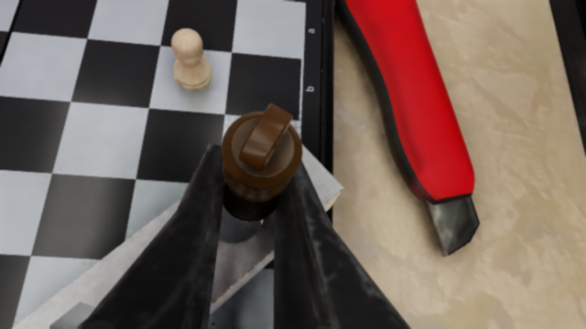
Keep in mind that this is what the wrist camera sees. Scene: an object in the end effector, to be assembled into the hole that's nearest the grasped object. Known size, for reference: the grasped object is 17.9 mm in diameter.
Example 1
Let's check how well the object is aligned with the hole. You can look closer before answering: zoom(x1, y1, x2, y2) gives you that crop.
zoom(80, 10, 350, 280)
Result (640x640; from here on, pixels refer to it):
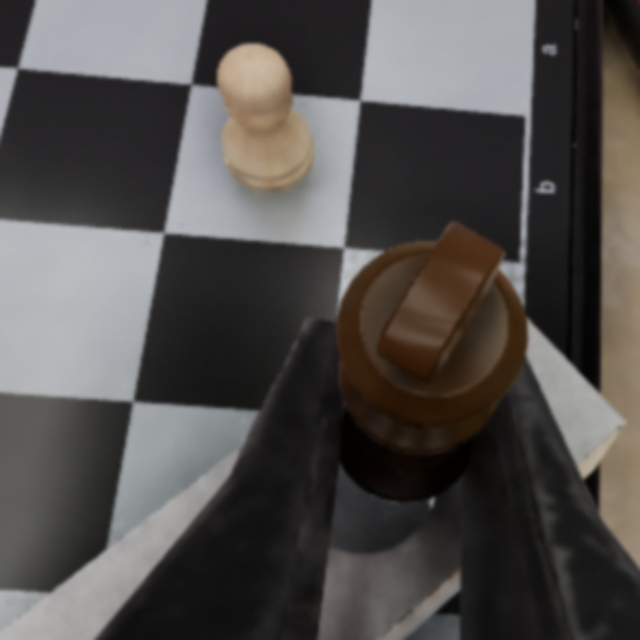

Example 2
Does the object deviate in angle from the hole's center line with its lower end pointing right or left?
left

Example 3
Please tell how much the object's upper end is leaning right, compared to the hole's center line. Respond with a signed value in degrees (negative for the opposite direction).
+3

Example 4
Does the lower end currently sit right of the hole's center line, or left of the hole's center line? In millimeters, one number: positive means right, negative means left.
+5.4

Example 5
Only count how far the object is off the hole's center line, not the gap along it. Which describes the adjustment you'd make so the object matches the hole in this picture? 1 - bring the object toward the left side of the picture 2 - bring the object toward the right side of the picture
1

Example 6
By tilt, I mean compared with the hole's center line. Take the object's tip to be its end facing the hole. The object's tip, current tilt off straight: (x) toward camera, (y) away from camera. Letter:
y

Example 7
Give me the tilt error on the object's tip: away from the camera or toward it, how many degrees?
Away from the camera, 5°

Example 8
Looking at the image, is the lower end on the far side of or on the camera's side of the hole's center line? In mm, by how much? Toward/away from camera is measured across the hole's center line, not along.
2.9 mm to the far side

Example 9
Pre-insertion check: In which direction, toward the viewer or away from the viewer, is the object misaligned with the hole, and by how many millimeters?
Away from the viewer, 2.9 mm
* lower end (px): (403, 437)
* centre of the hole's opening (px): (364, 482)
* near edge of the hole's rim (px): (366, 554)
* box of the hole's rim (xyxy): [291, 414, 436, 553]
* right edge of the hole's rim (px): (436, 478)
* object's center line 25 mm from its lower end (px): (417, 386)
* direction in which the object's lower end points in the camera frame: [-0.15, 0.28, 0.95]

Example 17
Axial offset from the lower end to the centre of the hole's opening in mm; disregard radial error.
Can't tell exactly from nearly end-on: about 3 to 18 mm. A look from the side would help.
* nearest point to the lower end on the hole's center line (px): (362, 461)
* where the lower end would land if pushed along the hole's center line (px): (403, 459)
